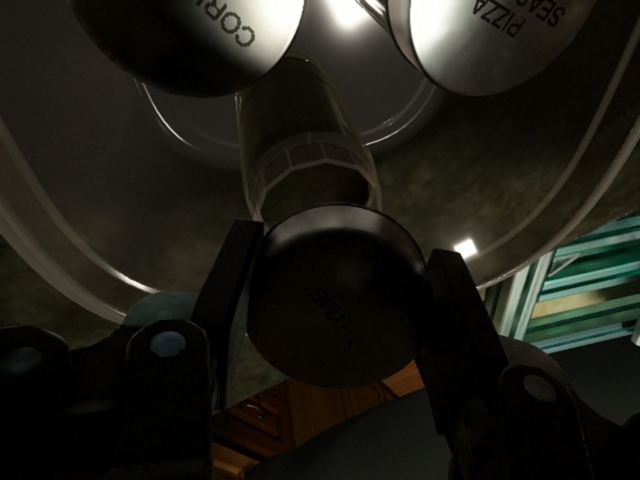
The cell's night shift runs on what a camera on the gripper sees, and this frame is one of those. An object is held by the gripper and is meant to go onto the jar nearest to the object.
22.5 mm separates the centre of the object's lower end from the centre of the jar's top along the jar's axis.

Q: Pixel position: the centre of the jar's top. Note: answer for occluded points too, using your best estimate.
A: (319, 216)
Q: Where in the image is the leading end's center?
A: (337, 284)
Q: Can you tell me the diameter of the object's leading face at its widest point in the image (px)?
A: 177 px
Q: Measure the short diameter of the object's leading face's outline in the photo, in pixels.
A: 152 px
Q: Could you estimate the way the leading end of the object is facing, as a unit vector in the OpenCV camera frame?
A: [0.05, -0.42, 0.91]
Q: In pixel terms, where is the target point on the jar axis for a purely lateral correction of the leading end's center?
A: (336, 272)
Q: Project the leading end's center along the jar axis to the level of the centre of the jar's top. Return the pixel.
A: (321, 228)
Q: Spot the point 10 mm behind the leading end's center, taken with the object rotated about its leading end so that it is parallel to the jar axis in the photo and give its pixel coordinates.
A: (346, 315)
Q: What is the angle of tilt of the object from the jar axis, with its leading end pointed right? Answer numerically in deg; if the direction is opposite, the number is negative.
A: +9
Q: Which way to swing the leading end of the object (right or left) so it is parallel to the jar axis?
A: Left
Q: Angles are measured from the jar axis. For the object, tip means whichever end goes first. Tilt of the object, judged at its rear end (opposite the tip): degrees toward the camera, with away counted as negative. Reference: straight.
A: 19°
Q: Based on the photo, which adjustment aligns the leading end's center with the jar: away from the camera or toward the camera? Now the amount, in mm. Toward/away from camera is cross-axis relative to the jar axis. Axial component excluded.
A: Toward, 4.5 mm
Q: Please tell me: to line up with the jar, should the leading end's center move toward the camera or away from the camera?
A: Toward
